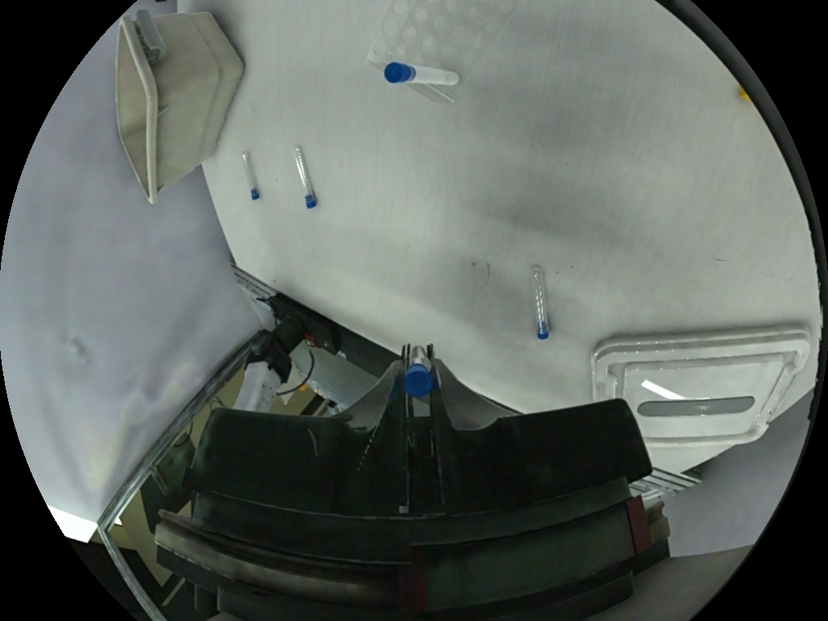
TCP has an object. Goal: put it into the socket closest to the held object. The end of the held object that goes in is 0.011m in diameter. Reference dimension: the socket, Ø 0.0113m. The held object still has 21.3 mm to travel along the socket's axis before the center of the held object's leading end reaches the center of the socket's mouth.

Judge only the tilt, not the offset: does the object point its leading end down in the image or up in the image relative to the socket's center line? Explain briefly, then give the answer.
Leading end at (417, 372)
10 mm back along its center line: (417, 379)
If it were straight, that would be at (417, 376)
The difference has a component of 2.7 px down in the image
At about 2.06 px/mm, that's 2.7 / 2.06 = 1.3 mm
Its back end leans asin(1.3 / 10) = 7° that way, so its leading end points up in the image
Answer: Up
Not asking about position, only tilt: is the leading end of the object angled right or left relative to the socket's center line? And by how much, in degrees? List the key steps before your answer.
Leading end at (417, 372)
10 mm back along its center line: (417, 379)
If it were straight, that would be at (417, 376)
The difference has a component of 0.1 px right
At about 2.13 px/mm, that's 0.1 / 2.13 = 0.0 mm
Its back end leans asin(0.0 / 10) = 0° that way
Answer: 0 degrees
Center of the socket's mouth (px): (420, 366)
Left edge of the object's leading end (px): (406, 372)
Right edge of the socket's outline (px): (430, 366)
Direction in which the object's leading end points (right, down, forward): [-0.01, -0.10, 0.99]
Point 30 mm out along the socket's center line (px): (422, 376)
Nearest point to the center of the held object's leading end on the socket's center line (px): (421, 373)
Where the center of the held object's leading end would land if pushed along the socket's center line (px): (416, 365)
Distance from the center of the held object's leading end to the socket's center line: 2.1 mm
